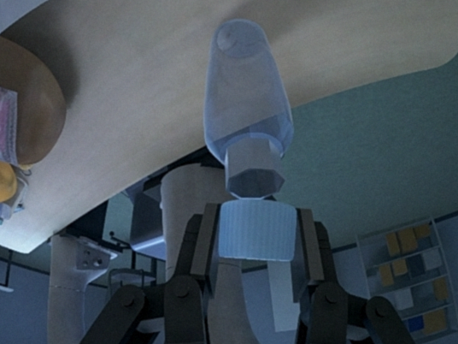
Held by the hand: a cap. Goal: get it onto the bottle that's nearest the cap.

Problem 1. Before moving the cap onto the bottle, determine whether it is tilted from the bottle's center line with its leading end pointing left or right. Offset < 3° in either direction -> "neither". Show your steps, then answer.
Leading end at (258, 208)
20 mm back along its center line: (256, 253)
If it were straight, that would be at (263, 252)
The difference has a component of 8.1 px left
At about 2.36 px/mm, that's 8.1 / 2.36 = 3.4 mm
Its back end leans asin(3.4 / 20) = 10° that way, so its leading end points right
=> right
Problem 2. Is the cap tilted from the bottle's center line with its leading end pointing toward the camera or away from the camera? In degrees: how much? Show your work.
If it were straight, the cap would be seen about 64° from end-on
It's seen about 77° from end-on
Its back end leans 77 - 64 = 13° away from the camera, so its leading end points toward the camera
=> toward, 13°
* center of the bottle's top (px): (255, 185)
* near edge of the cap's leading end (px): (255, 198)
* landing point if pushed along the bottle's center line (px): (255, 184)
